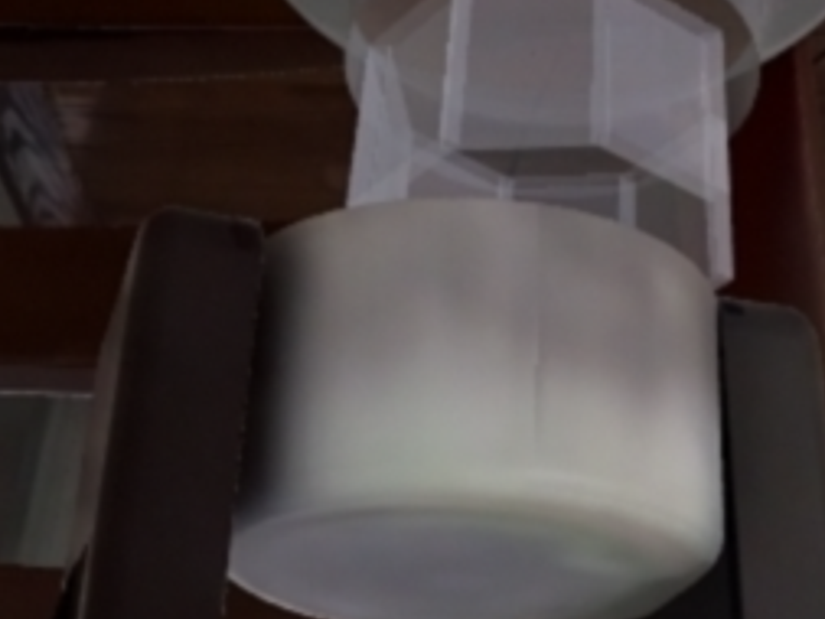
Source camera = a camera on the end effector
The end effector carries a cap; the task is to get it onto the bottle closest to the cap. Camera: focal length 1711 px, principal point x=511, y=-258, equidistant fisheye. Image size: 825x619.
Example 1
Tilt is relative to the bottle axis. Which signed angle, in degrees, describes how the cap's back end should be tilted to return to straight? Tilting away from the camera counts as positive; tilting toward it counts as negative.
-5°
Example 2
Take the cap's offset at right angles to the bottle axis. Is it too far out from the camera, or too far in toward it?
Too far out from the camera, 1.5 mm.
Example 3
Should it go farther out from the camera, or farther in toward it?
Farther in toward the camera, 1.5 mm.
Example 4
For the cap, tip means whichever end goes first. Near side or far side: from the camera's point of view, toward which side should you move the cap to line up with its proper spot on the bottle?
Near side
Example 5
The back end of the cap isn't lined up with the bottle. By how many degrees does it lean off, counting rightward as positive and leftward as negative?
+2°
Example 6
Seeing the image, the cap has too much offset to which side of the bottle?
The left
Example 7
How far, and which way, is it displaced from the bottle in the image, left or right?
4.2 mm left
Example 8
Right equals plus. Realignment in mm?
4.2 mm
